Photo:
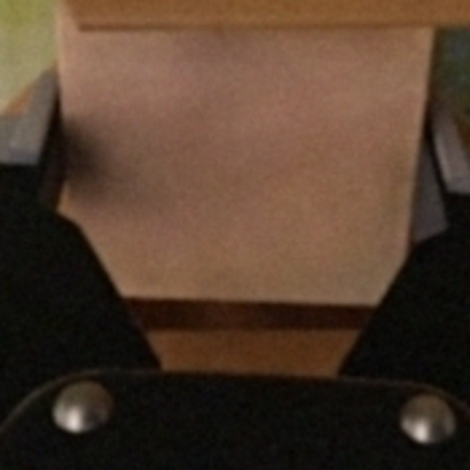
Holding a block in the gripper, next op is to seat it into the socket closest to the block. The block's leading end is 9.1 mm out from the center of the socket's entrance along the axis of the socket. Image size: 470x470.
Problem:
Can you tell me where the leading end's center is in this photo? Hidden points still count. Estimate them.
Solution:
[240, 201]

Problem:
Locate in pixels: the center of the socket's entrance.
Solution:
[241, 215]

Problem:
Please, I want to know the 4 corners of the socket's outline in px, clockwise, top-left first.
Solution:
[102, 118], [363, 119], [402, 328], [86, 337]

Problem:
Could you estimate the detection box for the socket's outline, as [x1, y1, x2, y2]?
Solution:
[86, 118, 402, 337]

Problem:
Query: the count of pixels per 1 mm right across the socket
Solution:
4.9

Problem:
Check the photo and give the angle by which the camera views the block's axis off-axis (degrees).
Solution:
52.5°

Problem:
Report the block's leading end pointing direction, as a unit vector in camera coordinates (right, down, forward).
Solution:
[-0.10, 0.84, 0.54]

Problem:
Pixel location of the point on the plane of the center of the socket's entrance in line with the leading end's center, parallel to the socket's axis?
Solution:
[238, 233]

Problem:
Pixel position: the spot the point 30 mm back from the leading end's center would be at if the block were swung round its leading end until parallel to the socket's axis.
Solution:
[247, 83]

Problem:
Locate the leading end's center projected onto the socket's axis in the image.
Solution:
[243, 184]

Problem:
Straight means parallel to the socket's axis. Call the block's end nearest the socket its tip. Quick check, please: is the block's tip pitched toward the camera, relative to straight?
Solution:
Yes

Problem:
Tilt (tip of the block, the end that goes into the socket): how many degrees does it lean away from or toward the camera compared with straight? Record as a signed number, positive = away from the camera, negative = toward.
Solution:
-7.5°

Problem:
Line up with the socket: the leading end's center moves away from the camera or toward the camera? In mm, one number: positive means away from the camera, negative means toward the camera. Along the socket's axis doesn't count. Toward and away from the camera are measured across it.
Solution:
5

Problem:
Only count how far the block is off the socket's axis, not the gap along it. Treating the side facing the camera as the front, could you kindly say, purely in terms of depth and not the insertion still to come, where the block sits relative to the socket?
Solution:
In front of it

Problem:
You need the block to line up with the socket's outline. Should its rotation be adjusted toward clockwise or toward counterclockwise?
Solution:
It should be adjusted toward counterclockwise.

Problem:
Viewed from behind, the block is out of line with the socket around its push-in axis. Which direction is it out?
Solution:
Clockwise
